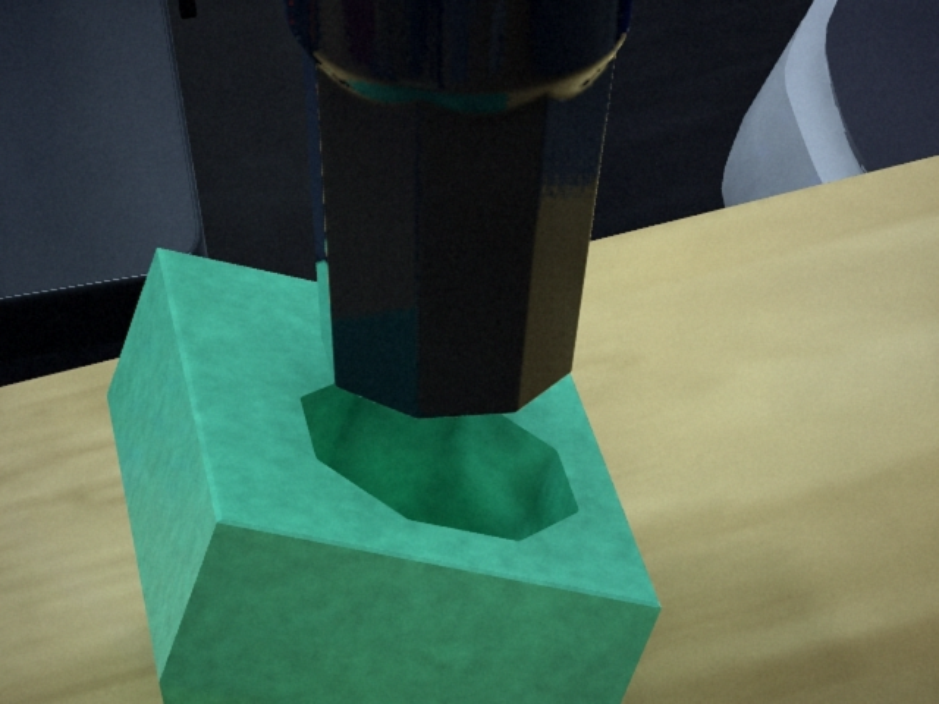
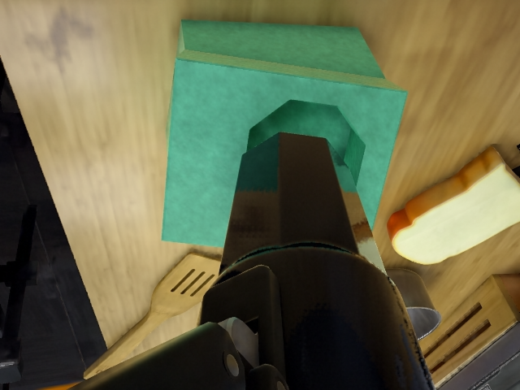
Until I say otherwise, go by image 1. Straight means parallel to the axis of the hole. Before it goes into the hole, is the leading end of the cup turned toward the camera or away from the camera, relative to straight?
away
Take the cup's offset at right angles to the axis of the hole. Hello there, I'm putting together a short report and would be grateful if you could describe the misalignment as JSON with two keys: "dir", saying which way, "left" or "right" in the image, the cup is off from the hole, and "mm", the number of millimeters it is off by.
{"dir": "left", "mm": 6.3}
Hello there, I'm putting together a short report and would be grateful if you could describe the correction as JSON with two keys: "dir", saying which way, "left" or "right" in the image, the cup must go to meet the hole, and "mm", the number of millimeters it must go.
{"dir": "right", "mm": 6.3}
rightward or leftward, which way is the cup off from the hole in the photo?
leftward
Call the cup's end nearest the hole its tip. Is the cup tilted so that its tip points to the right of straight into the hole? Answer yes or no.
yes
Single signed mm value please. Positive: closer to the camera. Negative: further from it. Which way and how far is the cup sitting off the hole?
-5.7
